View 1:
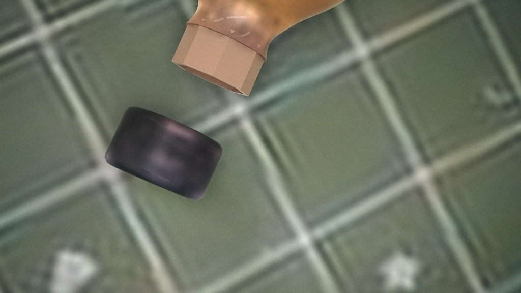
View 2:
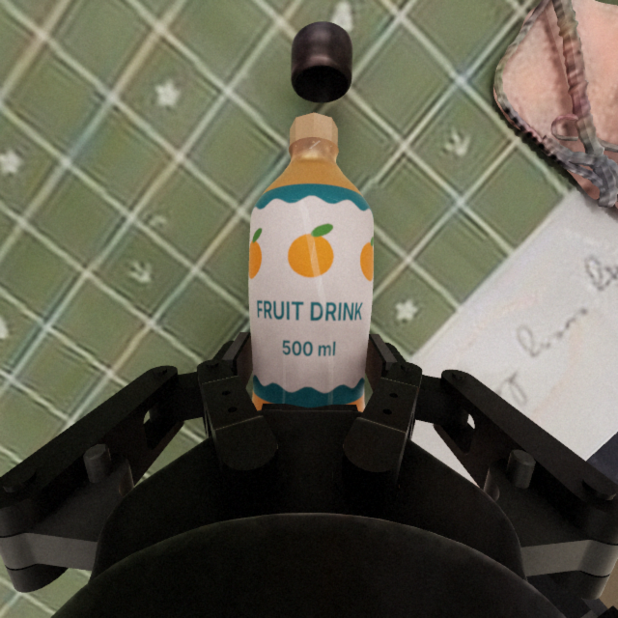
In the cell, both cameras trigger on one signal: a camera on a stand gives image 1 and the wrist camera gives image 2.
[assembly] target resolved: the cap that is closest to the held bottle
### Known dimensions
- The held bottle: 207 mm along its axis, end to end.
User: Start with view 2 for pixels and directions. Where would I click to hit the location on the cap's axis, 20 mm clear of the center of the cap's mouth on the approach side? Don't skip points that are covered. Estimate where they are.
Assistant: (320, 129)
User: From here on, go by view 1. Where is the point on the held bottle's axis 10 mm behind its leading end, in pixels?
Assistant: (224, 48)
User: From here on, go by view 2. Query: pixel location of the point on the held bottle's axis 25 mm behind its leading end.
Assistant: (312, 177)
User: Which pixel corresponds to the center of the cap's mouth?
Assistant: (321, 86)
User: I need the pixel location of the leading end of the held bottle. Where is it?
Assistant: (313, 128)
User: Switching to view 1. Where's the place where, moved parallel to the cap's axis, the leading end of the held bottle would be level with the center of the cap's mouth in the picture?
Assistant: (186, 132)
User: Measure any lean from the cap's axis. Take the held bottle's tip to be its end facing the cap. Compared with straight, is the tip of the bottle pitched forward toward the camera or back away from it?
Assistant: The tip is pitched back away from the camera.
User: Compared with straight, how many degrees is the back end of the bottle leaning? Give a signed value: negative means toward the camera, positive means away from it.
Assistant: -5°
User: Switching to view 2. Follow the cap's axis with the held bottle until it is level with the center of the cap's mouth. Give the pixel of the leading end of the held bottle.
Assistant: (314, 92)
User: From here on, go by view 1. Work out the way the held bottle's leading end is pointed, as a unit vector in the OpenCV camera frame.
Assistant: [-0.41, 0.91, -0.02]
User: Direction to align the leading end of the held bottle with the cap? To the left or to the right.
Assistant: left
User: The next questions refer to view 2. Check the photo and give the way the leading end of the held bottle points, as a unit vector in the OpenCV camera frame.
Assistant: [0.02, -1.00, -0.04]
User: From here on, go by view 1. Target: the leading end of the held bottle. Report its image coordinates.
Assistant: (210, 79)
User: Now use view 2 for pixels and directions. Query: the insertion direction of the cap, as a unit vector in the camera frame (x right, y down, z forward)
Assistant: [0.02, -0.99, -0.14]
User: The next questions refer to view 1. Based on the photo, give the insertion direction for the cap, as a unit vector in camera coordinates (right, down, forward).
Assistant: [-0.39, 0.91, -0.11]
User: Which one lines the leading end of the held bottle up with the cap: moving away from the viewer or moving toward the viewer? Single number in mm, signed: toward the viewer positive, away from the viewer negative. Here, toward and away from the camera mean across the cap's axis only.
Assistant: 4.7
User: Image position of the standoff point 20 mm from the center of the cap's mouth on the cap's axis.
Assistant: (205, 63)
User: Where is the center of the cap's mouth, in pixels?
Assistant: (176, 126)
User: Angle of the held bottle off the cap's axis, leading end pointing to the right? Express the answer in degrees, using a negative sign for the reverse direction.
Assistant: 0
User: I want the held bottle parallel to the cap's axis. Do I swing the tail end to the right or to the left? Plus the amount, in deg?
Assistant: 0°
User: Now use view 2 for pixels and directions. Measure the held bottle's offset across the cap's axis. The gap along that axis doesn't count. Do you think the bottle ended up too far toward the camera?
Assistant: No
